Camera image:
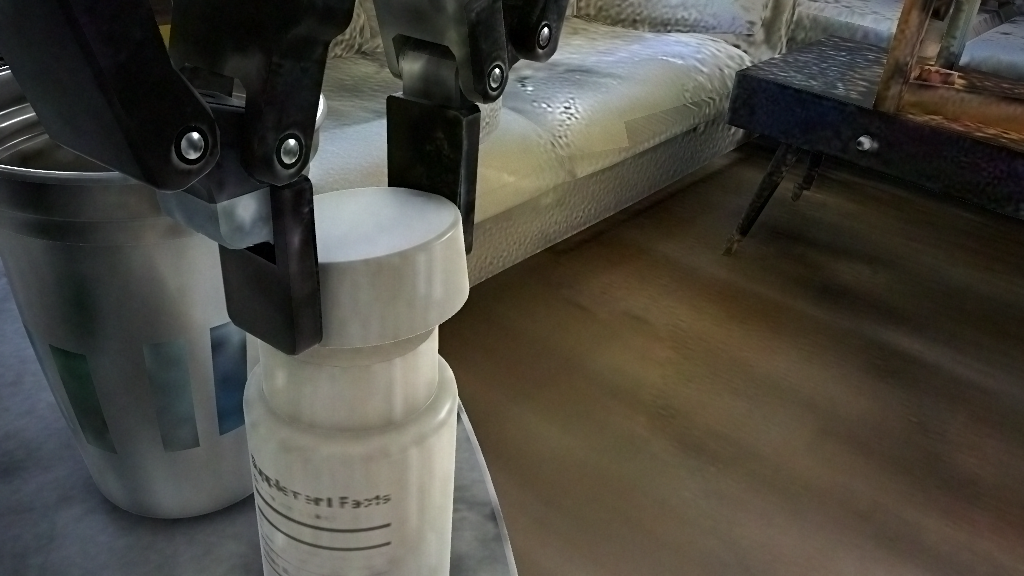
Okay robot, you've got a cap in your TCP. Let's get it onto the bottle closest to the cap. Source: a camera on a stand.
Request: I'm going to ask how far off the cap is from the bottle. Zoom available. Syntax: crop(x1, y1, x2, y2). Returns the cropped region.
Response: crop(160, 120, 580, 540)
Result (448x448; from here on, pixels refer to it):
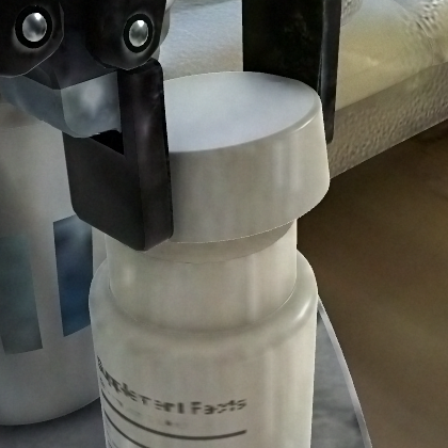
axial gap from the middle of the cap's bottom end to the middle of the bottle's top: 6 mm
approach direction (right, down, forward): [-0.07, 0.85, 0.52]

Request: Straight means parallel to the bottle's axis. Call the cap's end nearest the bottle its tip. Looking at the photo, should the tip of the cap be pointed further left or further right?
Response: It should be pointed further left.

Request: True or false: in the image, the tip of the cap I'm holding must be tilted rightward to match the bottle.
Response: False
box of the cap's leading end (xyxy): [108, 146, 329, 244]
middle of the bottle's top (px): (201, 205)
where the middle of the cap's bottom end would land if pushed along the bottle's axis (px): (220, 215)
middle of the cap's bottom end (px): (220, 190)
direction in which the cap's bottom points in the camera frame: [0.07, 0.90, 0.43]

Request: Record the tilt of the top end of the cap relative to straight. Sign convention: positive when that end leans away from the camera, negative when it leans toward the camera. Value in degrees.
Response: 7°

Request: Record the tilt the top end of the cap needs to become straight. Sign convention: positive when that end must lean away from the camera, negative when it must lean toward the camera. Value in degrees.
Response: -7°
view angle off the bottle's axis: 57°

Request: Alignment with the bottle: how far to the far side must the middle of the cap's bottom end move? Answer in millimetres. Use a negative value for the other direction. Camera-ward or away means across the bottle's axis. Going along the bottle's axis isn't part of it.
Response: 4

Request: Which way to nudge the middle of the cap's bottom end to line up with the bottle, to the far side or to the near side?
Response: far side
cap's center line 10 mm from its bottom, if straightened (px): (219, 148)
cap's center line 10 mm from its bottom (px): (213, 146)
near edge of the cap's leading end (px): (221, 243)
